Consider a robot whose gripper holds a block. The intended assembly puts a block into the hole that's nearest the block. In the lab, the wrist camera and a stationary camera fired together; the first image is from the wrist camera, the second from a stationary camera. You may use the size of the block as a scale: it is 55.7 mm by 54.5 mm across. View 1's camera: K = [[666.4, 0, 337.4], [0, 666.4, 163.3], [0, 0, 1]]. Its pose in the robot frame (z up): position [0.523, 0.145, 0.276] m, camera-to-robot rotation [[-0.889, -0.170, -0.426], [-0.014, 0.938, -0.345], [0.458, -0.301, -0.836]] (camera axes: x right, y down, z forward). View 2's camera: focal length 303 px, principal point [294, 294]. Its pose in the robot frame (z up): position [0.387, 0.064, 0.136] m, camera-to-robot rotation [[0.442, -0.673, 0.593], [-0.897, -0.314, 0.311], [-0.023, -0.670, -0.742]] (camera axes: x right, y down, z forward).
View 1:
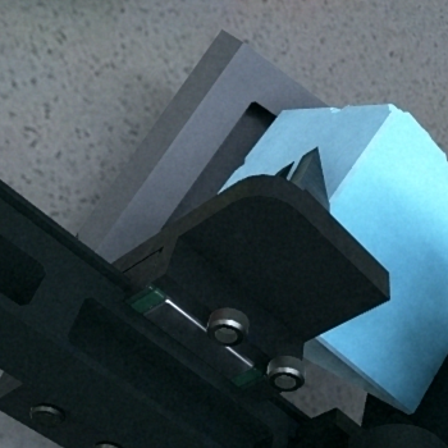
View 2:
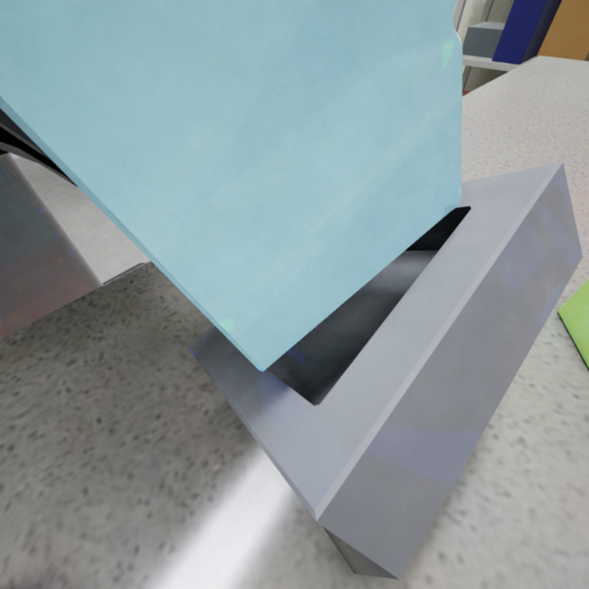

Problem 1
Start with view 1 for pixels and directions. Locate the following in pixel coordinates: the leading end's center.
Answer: [288, 232]

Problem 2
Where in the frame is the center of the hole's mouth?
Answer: [268, 219]

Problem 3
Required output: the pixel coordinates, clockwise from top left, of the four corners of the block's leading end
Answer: [282, 108], [386, 214], [294, 352], [169, 253]

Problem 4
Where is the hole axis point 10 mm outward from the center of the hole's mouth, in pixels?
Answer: [278, 231]

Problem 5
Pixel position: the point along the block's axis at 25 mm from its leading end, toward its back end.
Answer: [332, 243]

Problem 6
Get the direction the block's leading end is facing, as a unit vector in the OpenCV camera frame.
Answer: [-0.56, -0.04, 0.83]

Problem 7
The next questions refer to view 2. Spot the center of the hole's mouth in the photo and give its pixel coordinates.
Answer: [321, 281]

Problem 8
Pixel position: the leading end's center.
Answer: [295, 236]

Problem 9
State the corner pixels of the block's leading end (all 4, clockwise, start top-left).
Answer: [182, 259], [313, 162], [464, 203], [263, 375]

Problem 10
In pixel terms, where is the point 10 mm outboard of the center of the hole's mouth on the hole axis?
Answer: [302, 255]

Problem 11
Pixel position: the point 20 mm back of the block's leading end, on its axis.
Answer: [262, 167]

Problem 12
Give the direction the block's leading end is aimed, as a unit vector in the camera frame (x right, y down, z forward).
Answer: [0.37, 0.63, 0.69]

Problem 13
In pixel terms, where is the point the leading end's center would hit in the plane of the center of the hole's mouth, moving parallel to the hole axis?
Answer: [328, 281]

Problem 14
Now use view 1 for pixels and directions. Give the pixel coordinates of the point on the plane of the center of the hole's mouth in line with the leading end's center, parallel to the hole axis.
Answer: [272, 212]

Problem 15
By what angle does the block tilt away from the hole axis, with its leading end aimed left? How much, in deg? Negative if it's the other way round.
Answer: 12

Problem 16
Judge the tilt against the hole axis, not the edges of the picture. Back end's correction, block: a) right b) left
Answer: b

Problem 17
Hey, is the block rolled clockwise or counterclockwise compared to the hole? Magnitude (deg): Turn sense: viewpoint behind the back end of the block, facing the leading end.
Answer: 11 degrees clockwise

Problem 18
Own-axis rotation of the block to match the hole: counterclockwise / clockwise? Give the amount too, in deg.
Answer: 11 degrees counterclockwise

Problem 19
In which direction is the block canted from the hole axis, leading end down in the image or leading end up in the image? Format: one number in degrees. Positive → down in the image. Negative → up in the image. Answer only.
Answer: 15

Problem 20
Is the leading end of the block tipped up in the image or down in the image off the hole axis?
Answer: down

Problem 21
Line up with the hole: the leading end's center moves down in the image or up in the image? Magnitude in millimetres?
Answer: 2.3 mm down

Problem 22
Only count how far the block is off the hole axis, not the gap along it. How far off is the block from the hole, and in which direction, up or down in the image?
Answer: 2.3 mm up

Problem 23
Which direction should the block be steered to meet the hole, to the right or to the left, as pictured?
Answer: It should be steered to the left.

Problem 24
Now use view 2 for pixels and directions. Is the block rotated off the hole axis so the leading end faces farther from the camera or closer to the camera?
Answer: farther

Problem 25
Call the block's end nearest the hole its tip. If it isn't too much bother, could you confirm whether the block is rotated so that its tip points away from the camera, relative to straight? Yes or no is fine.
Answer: Yes
